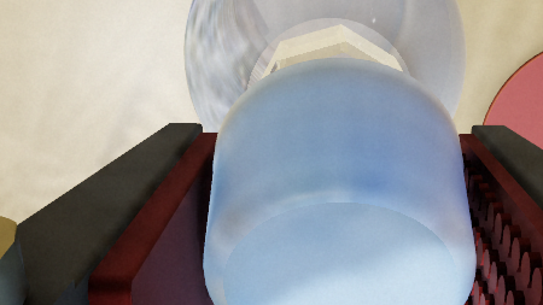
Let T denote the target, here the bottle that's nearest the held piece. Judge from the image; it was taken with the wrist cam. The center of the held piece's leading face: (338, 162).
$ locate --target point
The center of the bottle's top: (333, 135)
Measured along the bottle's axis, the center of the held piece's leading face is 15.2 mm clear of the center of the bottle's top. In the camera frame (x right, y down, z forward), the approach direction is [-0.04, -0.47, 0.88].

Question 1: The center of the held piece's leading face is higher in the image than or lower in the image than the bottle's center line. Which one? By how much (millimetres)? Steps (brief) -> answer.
Leading end at (338, 162), bottle at (333, 135)
Gap along the axis ≈ 15.2 mm
Pushed straight on, it lands at (334, 132)
Its miss has a component of 2.3 px up in the image
Scale that way ≈ 6.7 px/mm
Offset = 2.3 / 6.7 = 0.3 mm
Answer: 0.3 mm higher

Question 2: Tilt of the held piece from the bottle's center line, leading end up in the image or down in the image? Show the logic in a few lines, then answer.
Leading end at (338, 162)
20 mm back along its center line: (340, 273)
If it were straight, that would be at (343, 215)
The difference has a component of 63.6 px down in the image
At about 8.31 px/mm, that's 63.6 / 8.31 = 7.7 mm
Its back end leans asin(7.7 / 20) = 23° that way, so its leading end points up in the image
Answer: up
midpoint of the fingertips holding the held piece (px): (337, 212)
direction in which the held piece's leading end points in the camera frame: [-0.02, -0.77, 0.64]
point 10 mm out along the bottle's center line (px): (335, 153)
